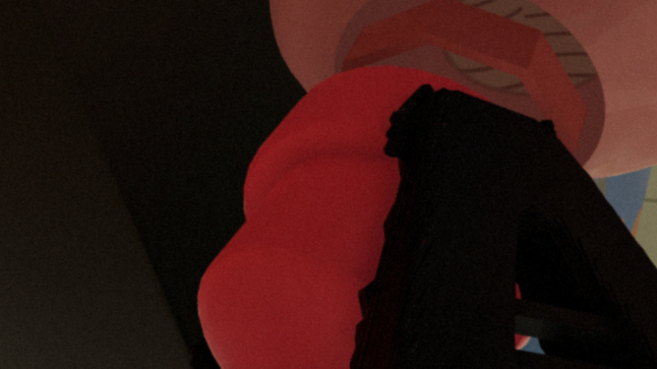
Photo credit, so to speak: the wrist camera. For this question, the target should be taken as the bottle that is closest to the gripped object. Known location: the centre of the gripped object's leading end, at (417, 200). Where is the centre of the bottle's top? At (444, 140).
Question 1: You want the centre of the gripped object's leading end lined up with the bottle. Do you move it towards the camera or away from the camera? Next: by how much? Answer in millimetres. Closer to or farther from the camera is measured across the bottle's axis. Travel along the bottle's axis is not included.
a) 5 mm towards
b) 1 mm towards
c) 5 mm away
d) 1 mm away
a
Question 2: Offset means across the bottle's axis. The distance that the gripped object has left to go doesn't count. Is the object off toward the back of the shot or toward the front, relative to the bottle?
Toward the back
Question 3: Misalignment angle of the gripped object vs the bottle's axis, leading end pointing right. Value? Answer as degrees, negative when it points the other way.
7
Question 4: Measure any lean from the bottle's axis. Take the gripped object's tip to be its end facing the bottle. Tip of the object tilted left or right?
Right
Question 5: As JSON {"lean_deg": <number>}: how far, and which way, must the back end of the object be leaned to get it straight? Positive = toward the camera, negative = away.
{"lean_deg": -3}
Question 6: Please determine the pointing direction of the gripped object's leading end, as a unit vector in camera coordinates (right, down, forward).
[0.45, -0.50, 0.74]
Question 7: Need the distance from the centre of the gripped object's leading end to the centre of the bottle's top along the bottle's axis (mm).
6
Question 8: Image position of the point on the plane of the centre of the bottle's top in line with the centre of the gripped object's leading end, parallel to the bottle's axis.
(432, 165)
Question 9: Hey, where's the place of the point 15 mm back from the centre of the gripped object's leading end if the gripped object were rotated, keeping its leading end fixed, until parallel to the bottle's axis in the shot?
(377, 294)
